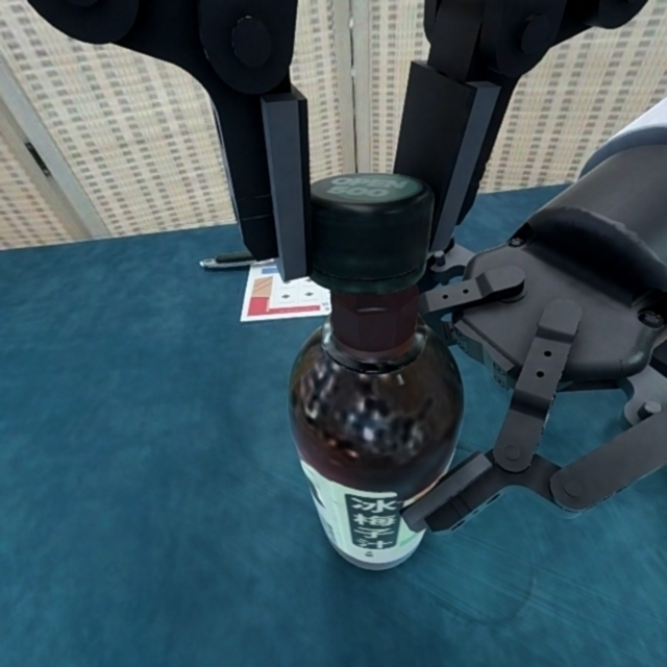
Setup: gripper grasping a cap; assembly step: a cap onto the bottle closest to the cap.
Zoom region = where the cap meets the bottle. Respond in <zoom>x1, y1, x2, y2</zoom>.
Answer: <zoom>290, 170, 500, 380</zoom>
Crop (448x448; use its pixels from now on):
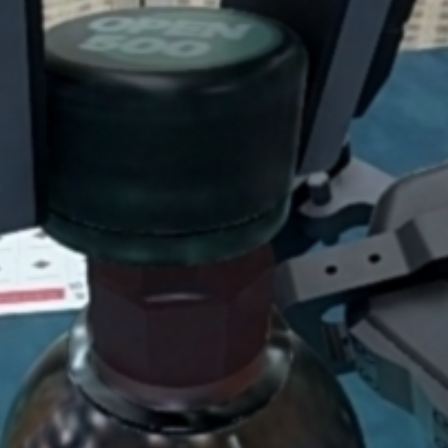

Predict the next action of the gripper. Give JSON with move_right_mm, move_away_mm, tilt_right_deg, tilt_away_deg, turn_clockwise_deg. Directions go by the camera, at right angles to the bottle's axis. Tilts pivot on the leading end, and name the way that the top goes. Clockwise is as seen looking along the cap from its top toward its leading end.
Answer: {"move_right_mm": 2.0, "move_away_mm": 1.0, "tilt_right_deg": -2, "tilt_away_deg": -10, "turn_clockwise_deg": 0}
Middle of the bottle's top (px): (176, 244)
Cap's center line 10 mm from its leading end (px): (160, 120)
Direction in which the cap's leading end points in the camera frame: [0.04, 0.80, 0.60]
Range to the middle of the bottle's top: 9.5 cm
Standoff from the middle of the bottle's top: 7.0 mm
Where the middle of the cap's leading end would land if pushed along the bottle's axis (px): (160, 250)
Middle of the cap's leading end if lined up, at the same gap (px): (175, 198)
